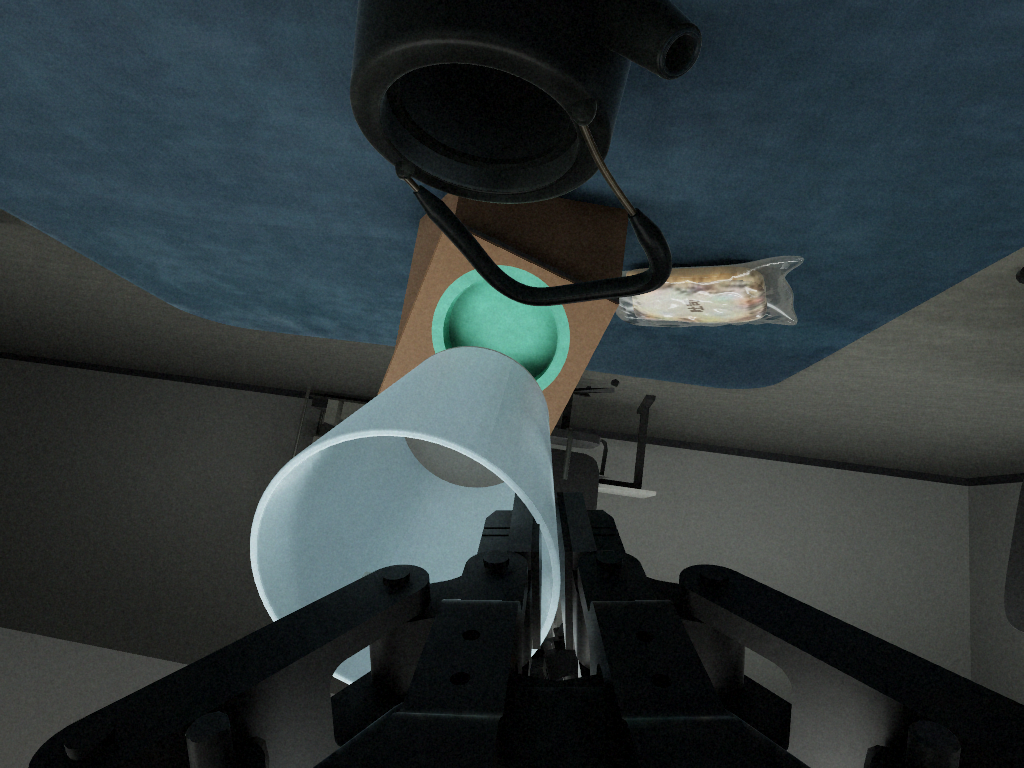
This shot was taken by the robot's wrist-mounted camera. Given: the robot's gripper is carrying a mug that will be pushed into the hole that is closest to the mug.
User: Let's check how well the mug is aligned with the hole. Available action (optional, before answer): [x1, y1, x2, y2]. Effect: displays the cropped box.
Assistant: [230, 160, 700, 630]
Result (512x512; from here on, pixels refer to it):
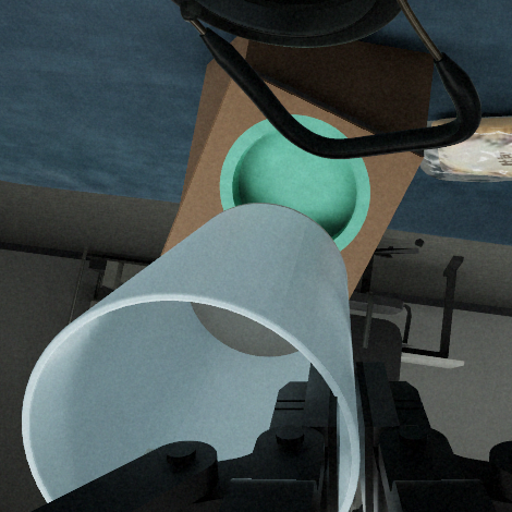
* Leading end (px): (264, 283)
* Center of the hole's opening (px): (293, 192)
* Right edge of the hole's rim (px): (356, 194)
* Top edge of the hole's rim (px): (293, 128)
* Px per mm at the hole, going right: 1.9
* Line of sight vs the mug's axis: 23.0°
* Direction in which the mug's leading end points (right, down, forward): [0.10, -0.30, 0.95]
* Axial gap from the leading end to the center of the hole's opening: 93.2 mm

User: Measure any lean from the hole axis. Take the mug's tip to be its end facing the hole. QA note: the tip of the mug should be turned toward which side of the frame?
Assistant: Right

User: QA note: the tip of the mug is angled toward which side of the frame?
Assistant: Left

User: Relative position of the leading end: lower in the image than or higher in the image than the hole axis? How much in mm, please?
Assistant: 14.5 mm lower

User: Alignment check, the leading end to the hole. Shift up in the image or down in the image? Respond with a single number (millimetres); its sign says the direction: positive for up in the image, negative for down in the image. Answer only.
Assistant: 14.5

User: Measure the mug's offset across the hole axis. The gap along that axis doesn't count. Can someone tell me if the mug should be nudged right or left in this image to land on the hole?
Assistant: It should be nudged left.
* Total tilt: 3.5°
